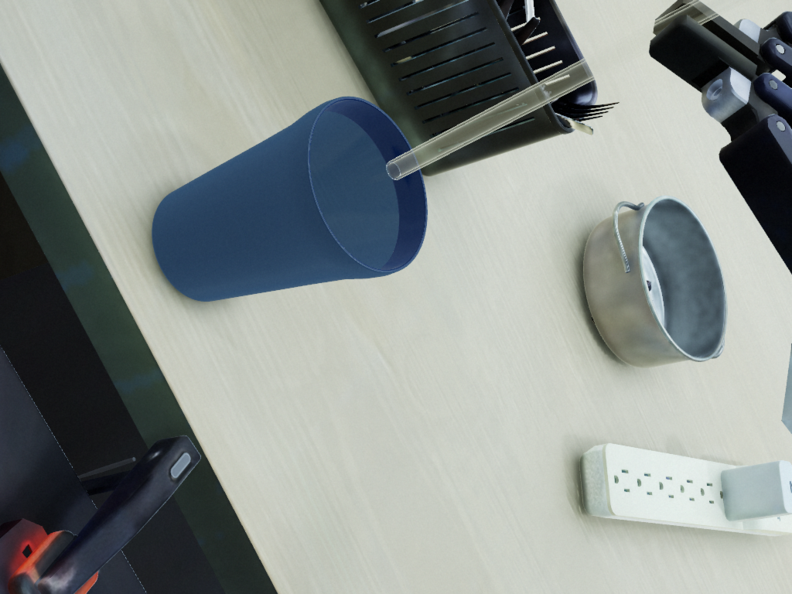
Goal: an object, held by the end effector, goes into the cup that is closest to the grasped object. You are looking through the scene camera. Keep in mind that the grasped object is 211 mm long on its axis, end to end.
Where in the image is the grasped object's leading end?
[393, 170]
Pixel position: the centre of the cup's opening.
[370, 184]
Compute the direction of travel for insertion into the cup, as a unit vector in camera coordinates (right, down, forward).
[-0.76, 0.22, 0.61]
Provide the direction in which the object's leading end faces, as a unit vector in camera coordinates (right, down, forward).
[-0.68, 0.29, 0.68]
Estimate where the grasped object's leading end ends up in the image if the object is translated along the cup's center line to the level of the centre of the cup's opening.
[365, 180]
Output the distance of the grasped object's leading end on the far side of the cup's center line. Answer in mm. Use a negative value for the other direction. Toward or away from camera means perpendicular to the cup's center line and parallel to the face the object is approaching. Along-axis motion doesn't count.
-3
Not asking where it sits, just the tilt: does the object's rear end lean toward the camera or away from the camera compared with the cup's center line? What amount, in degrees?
Toward, 5°
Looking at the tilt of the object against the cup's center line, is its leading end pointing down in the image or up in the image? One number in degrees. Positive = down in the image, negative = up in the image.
6
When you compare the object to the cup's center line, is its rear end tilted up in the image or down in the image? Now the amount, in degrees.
Up, 6°
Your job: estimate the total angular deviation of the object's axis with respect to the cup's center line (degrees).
8°
